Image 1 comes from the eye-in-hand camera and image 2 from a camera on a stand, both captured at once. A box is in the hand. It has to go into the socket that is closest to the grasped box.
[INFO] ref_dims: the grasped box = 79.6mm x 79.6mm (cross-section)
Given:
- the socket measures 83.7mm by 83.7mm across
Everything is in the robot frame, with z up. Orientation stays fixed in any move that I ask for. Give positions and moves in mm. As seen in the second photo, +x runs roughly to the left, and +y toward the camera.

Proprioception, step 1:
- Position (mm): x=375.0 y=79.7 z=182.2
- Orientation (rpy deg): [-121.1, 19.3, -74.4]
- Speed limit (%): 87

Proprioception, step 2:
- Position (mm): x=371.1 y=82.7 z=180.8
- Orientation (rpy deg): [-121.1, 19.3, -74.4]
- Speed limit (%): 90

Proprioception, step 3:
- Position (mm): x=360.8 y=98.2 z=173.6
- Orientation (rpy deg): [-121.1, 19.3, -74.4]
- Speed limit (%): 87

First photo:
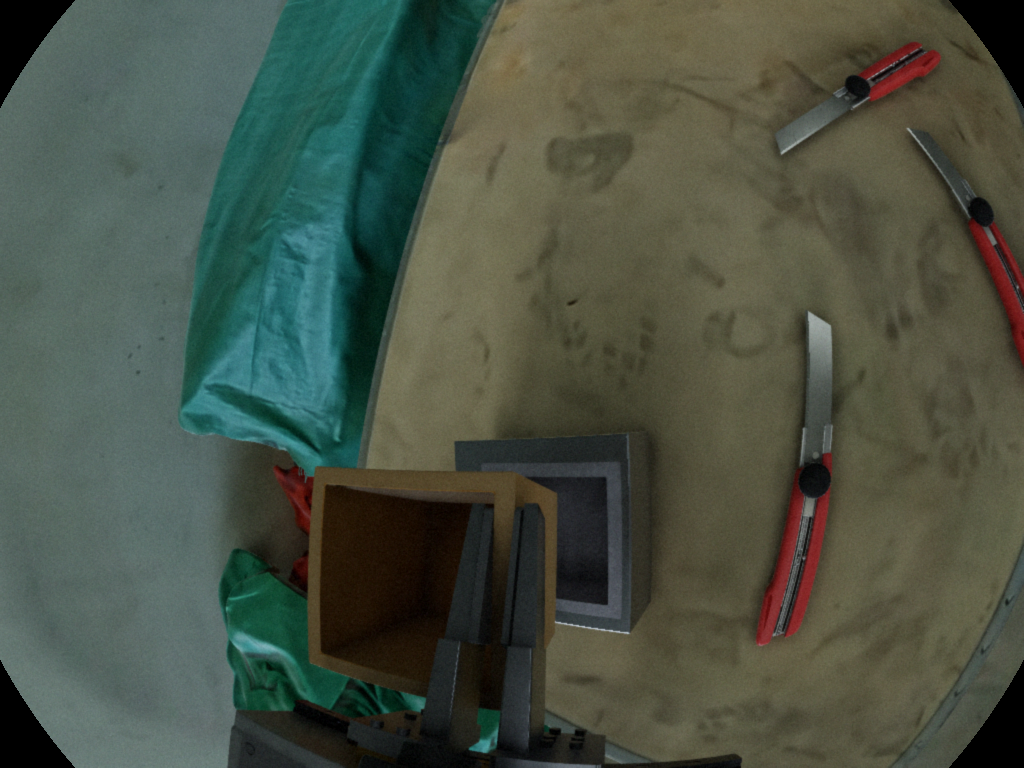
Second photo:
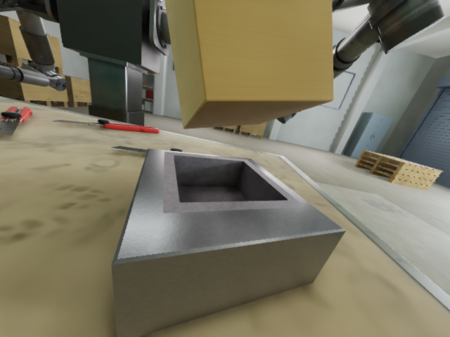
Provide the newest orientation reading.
[-121.1, 19.3, -74.4]
